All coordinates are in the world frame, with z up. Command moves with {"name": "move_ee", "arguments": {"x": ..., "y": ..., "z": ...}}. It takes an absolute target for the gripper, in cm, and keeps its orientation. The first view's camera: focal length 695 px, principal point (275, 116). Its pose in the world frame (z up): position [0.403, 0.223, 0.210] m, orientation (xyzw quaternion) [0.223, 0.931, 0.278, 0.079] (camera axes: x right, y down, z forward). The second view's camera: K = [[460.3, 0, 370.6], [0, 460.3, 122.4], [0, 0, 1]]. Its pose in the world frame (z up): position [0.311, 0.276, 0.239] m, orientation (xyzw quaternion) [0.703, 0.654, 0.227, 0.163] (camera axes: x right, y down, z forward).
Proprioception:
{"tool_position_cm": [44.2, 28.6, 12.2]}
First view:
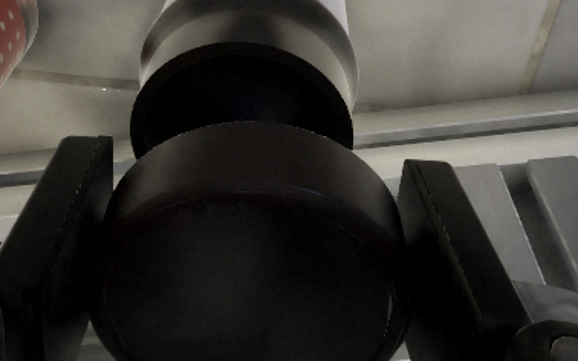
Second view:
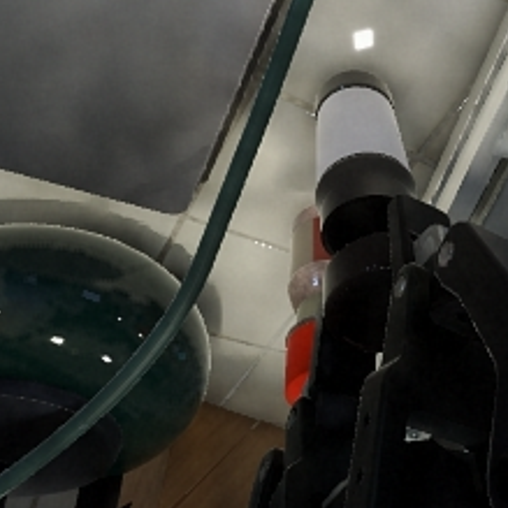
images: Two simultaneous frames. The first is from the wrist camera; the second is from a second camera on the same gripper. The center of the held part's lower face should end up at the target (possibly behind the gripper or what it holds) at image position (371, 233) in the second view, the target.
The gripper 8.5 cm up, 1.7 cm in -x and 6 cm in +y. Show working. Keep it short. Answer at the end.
Now at [44.2, 28.6, 12.2]
Move by [-1.7, 6.0, 8.5]
x: 44.2 - 1.7 = 42.5
y: 28.6 + 6.0 = 34.6
z: 12.2 + 8.5 = 20.7
Final answer: {"name": "move_ee", "arguments": {"x": 42.5, "y": 34.6, "z": 20.7}}
